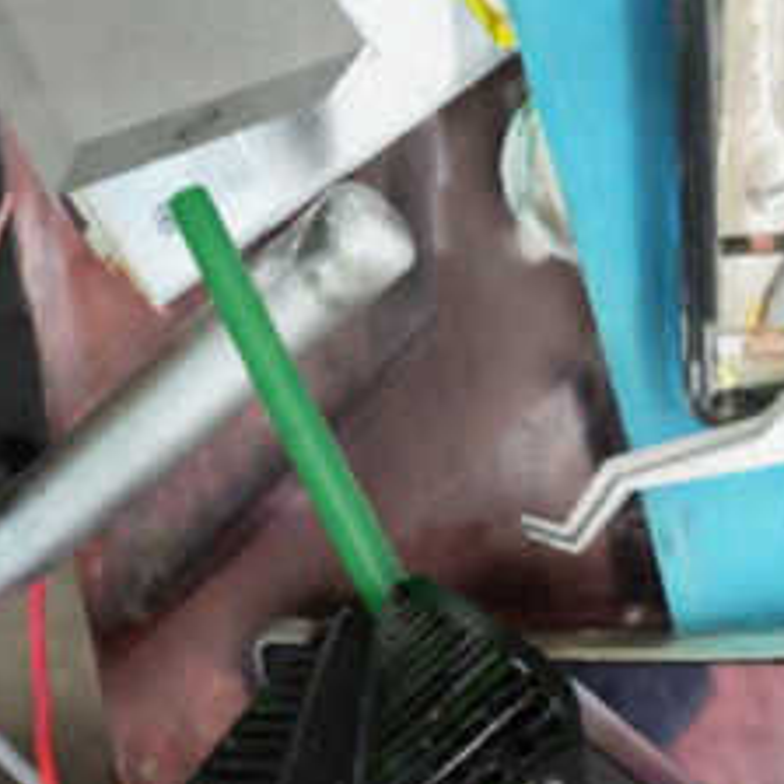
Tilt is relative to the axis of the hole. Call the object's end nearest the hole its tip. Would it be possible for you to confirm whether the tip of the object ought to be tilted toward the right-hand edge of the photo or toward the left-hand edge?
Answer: It ought to be tilted toward the left-hand edge.
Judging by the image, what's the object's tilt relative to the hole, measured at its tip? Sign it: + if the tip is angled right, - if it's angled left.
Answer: 4°
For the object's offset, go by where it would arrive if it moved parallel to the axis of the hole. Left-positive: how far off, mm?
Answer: 7 mm
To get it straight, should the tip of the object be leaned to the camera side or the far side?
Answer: Lean it 10° to the camera side.
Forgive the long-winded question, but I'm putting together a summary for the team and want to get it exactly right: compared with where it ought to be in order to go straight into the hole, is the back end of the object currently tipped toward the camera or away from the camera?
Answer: Toward
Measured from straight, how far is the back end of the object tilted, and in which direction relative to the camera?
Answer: 10°, toward the camera
